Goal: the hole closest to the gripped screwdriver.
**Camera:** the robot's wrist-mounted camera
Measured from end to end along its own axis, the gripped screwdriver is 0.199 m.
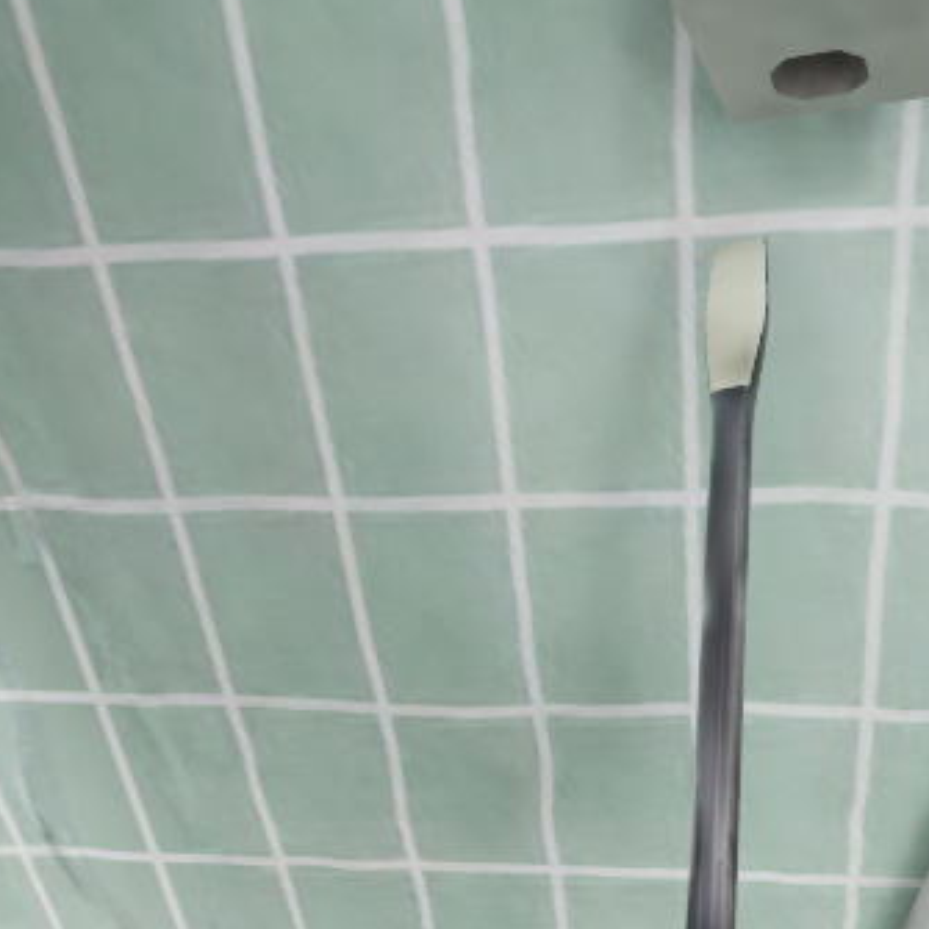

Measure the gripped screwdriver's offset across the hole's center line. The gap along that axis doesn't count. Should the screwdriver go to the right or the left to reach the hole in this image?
The right
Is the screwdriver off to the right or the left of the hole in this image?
The left
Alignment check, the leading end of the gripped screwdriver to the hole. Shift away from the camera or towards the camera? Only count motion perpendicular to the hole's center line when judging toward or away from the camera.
towards
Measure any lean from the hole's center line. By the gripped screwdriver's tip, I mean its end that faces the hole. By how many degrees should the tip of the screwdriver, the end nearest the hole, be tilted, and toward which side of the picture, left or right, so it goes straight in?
4.1° to the right
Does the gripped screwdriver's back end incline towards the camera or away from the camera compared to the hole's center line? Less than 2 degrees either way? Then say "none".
towards
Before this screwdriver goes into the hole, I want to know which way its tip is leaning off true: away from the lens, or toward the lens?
Away from the lens
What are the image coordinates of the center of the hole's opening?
(818, 76)
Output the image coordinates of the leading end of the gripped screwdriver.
(739, 245)
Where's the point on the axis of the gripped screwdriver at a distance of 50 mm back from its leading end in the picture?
(726, 559)
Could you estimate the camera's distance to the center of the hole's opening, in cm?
14.2 cm
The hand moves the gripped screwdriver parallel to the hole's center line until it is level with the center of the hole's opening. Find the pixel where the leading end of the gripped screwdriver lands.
(757, 91)
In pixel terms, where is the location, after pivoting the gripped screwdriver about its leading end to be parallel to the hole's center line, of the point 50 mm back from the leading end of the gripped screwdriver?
(699, 593)
